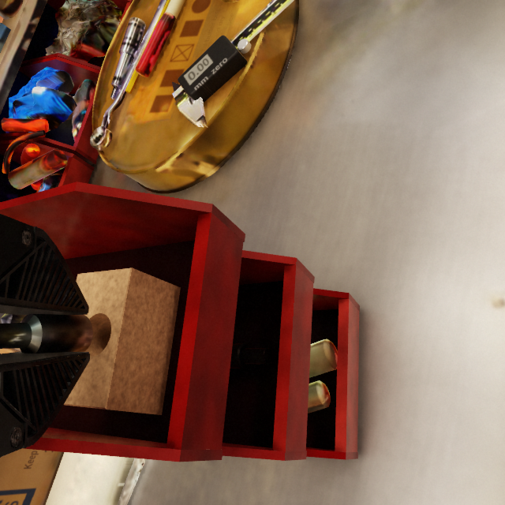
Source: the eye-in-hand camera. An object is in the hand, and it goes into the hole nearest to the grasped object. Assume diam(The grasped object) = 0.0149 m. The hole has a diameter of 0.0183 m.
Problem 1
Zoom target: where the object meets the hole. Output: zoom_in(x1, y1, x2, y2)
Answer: zoom_in(0, 230, 190, 420)
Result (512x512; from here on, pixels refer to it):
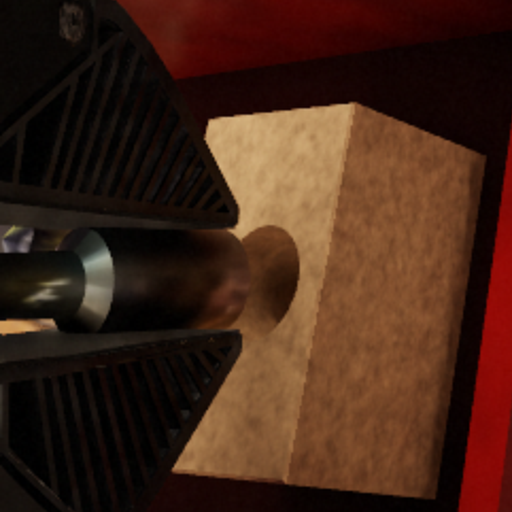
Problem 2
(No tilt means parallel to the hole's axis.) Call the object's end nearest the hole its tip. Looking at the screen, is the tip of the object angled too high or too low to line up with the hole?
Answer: Too high
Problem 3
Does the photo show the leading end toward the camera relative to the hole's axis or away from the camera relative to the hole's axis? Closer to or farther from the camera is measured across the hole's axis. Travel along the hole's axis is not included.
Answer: Toward
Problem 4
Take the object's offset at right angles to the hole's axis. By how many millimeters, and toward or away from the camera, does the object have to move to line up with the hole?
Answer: 6.1 mm away from the camera.
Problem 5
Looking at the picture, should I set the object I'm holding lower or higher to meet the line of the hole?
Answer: higher
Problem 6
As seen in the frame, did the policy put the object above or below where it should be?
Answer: Below
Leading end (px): [216, 279]
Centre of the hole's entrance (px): [257, 283]
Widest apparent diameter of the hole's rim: 121 px
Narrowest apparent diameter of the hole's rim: 76 px
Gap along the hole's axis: 12.3 mm
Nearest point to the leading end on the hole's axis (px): [193, 267]
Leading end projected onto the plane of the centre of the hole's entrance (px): [280, 295]
